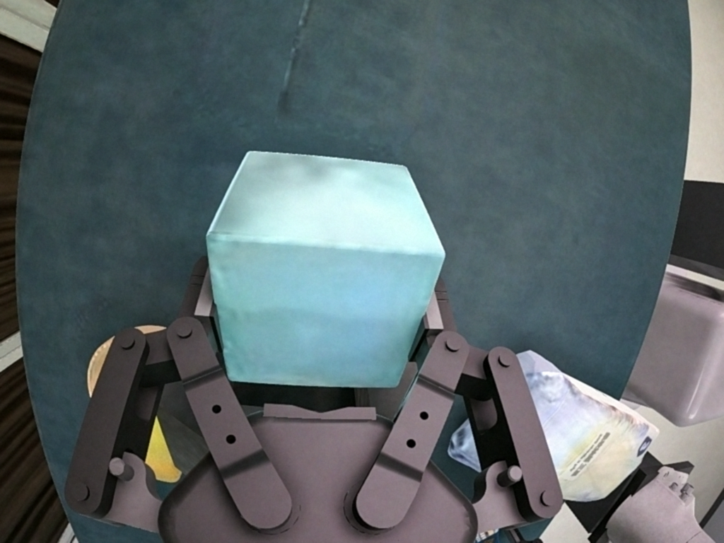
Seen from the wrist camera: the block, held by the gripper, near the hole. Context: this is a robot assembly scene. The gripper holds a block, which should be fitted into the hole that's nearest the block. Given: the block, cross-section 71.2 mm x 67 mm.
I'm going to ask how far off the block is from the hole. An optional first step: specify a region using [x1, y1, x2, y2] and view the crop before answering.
[50, 120, 430, 500]
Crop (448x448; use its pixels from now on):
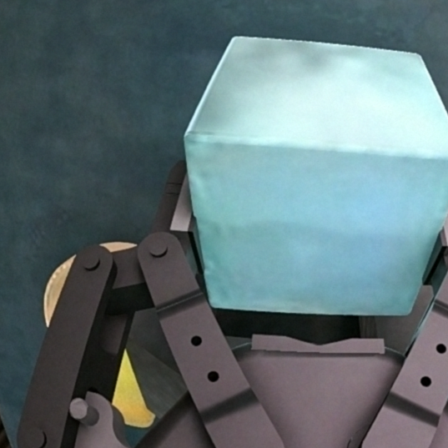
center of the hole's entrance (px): (289, 283)
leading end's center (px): (311, 245)
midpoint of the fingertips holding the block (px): (318, 170)
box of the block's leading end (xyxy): [209, 185, 410, 316]
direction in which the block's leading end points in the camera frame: [-0.15, 0.78, 0.61]
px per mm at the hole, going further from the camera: 1.5
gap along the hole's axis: 24 mm
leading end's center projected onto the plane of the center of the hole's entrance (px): (307, 289)
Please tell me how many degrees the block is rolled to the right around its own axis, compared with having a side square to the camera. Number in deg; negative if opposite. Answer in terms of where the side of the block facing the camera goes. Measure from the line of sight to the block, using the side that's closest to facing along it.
3.0
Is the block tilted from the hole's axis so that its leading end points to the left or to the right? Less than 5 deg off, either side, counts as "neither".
neither
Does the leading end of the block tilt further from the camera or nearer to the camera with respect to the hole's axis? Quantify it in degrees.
11.2 deg further
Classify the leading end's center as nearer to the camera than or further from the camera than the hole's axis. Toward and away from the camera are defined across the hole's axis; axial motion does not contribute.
nearer
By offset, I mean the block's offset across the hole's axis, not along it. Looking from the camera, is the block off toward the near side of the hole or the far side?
Near side
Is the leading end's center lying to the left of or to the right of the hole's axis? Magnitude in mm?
8 mm right
